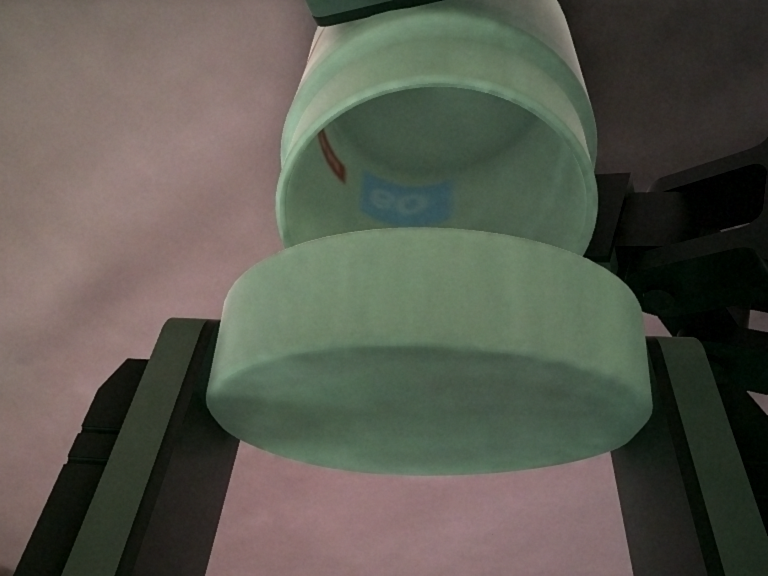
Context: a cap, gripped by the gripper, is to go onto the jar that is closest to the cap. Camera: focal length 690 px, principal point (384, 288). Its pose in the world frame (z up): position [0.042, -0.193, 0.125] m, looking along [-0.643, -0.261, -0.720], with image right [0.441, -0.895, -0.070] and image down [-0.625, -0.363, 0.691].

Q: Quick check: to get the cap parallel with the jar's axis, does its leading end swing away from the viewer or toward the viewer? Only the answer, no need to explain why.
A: away
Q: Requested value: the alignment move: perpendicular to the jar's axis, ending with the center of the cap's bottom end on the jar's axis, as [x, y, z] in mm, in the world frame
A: [5.9, 2.7, 0.0]
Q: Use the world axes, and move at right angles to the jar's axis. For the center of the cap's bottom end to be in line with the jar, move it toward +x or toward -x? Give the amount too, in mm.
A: 6 mm +x
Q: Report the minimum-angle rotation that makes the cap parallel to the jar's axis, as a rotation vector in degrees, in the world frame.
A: [-9, 16, 0]
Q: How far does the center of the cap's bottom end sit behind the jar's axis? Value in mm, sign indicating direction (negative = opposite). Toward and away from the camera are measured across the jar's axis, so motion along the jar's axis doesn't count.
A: 6
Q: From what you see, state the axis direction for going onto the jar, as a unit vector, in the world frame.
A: [0.00, 0.00, -1.00]
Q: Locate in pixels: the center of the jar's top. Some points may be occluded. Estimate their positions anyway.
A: (434, 227)
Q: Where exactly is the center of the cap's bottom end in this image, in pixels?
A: (428, 332)
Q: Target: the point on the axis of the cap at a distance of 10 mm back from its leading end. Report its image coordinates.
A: (427, 403)
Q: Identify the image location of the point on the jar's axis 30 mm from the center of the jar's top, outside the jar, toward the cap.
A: (430, 394)
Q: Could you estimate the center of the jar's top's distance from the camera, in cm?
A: 10.0 cm
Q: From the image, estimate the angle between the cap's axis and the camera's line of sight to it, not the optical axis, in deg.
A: 66
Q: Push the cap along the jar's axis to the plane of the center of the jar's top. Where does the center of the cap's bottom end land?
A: (431, 260)
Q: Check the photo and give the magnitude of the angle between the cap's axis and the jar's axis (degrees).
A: 19
